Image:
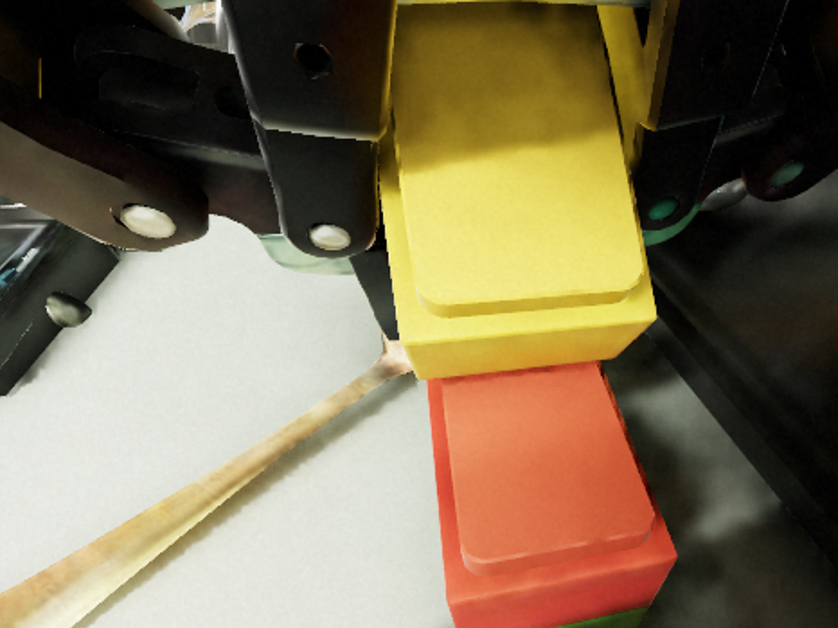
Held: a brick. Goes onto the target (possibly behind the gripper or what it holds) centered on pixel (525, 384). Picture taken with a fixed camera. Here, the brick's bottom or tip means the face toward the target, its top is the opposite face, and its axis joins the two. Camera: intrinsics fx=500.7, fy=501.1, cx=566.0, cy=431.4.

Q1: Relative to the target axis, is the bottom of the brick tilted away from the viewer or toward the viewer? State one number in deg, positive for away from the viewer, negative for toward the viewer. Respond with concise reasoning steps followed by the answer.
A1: If it were straight, the brick would be seen about 65° from end-on
It's seen about 34° from end-on
Its top leans 65 - 34 = 31° toward the viewer, so its bottom points away from the viewer
So: +31

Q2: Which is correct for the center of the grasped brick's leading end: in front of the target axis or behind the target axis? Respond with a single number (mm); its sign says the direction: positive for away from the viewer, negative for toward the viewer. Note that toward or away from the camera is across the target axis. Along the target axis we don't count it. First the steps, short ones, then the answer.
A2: Bottom at (491, 181), target at (525, 384)
Gap along the axis ≈ 20.1 mm
Pushed straight on, it lands at (495, 285)
Its miss has a component of 98.2 px away from the viewer
Scale that way ≈ 3.66 px/mm
Offset = 98.2 / 3.66 = 26.8 mm
So: +26.8

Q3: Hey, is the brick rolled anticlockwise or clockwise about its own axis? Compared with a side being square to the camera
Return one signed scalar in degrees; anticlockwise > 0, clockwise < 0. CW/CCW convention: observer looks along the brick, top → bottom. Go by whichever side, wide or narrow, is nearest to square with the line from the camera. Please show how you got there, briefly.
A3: Across its bottom, its midline runs from (389, 184) to (584, 178)
Square to the camera, that would run from (389, 163) to (586, 197)
So it's rolled about 13° anticlockwise
So: +13

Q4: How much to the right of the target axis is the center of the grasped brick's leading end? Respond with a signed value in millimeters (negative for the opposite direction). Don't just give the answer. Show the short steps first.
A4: Bottom at (491, 181), target at (525, 384)
Gap along the axis ≈ 20.1 mm
Pushed straight on, it lands at (495, 285)
Its miss has a component of 28.2 px to the left
Scale that way ≈ 5.62 px/mm
Offset = 28.2 / 5.62 = 5.0 mm
So: -5.0

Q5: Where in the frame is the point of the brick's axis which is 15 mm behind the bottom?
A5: (497, 113)

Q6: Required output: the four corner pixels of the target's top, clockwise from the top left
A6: (427, 284), (565, 274), (666, 529), (459, 568)

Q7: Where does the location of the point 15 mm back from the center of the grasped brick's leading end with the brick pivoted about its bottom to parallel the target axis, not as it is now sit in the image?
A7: (487, 73)
